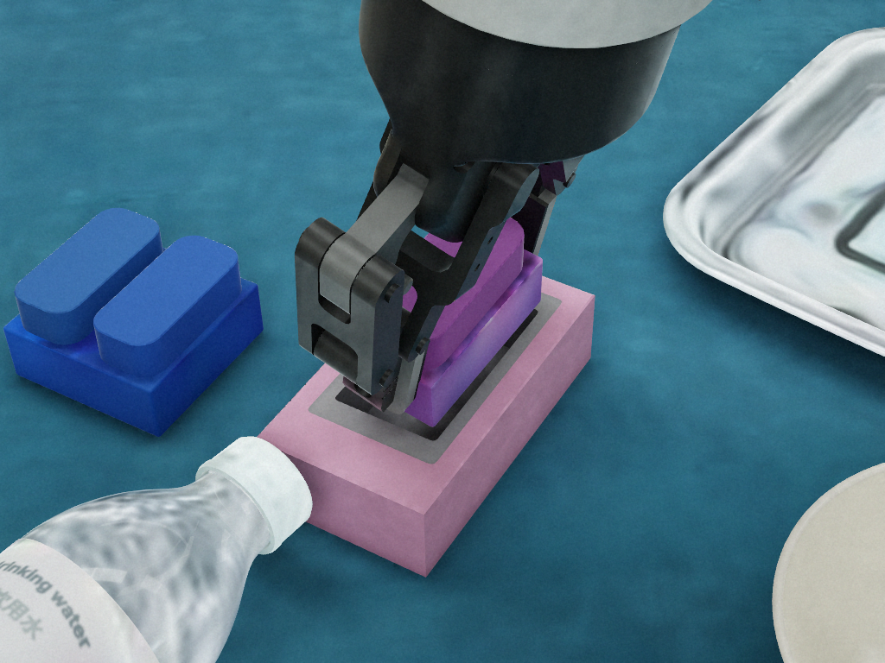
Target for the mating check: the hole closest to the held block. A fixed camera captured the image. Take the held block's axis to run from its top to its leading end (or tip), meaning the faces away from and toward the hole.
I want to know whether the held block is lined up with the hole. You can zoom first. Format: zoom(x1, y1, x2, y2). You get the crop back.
zoom(310, 190, 670, 550)
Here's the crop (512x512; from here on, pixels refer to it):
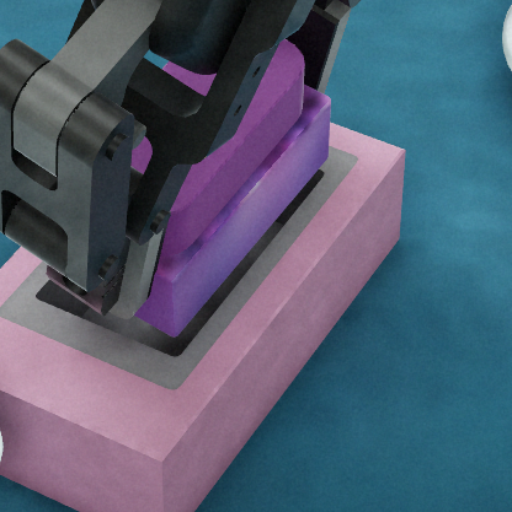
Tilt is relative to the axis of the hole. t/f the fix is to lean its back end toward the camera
false
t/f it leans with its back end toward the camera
true
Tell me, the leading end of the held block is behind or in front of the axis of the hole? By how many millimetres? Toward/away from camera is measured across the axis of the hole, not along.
0.4 mm behind
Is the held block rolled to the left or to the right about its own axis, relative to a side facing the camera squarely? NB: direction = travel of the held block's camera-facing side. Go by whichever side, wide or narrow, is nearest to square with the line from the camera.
Left
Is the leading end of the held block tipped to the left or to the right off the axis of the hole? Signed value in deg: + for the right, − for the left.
0
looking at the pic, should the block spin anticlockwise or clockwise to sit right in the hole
anticlockwise
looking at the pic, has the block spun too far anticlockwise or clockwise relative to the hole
clockwise
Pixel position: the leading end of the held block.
(198, 216)
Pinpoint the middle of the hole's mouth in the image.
(185, 233)
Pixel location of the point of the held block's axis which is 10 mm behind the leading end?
(198, 187)
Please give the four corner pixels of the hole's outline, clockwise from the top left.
(191, 121), (328, 172), (177, 358), (33, 297)
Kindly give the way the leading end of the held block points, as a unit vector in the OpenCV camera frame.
[0.01, 0.63, 0.78]
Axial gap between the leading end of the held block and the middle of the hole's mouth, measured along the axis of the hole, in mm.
4.8 mm
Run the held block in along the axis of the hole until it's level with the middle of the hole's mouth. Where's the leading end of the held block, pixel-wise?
(198, 231)
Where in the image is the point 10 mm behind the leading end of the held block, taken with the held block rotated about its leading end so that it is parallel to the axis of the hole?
(198, 182)
